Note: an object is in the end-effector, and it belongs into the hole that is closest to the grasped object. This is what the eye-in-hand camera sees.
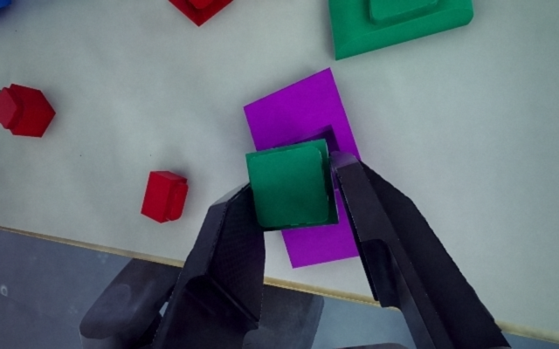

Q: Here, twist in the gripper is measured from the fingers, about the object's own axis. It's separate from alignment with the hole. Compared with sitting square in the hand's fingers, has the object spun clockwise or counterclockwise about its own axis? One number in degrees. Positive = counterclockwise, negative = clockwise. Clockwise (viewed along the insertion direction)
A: -8
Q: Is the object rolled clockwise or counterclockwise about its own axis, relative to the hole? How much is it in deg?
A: Clockwise, 8°
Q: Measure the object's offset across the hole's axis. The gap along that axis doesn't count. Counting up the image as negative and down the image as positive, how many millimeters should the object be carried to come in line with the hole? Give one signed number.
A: -8.7 mm
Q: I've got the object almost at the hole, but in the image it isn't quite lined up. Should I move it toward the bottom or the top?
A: top
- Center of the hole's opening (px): [310, 165]
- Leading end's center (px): [297, 184]
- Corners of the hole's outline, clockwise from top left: [272, 146], [331, 123], [351, 186], [290, 204]
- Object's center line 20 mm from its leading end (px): [289, 187]
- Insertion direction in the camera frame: [0.31, -0.04, 0.95]
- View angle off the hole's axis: 10°
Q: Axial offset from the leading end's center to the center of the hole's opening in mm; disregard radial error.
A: Hard to tell from nearly end-on: probably 10 to 23 mm. A side view would help.
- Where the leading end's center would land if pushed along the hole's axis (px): [304, 182]
